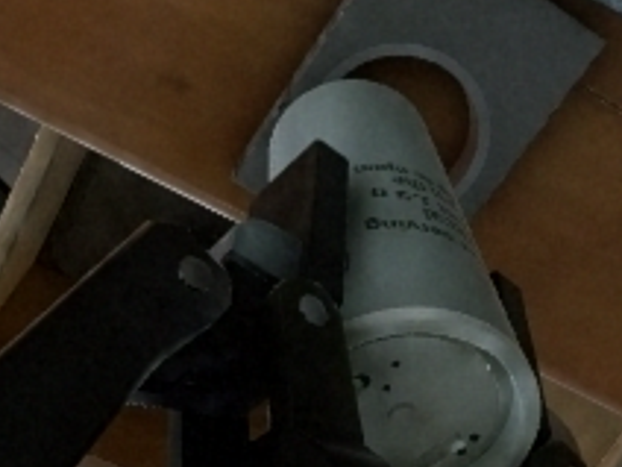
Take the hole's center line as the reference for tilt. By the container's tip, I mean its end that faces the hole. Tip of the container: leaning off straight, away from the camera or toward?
Toward
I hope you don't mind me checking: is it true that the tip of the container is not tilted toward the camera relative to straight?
No
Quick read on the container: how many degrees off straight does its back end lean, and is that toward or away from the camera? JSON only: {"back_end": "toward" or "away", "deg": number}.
{"back_end": "away", "deg": 9}
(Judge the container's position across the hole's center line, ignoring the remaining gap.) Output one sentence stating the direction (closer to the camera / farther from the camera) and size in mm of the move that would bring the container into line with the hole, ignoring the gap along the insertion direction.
Move it 4 mm farther from the camera.
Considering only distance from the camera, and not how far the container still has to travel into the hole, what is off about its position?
It is too close to the camera
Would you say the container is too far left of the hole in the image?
Yes
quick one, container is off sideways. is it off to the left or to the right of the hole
to the left
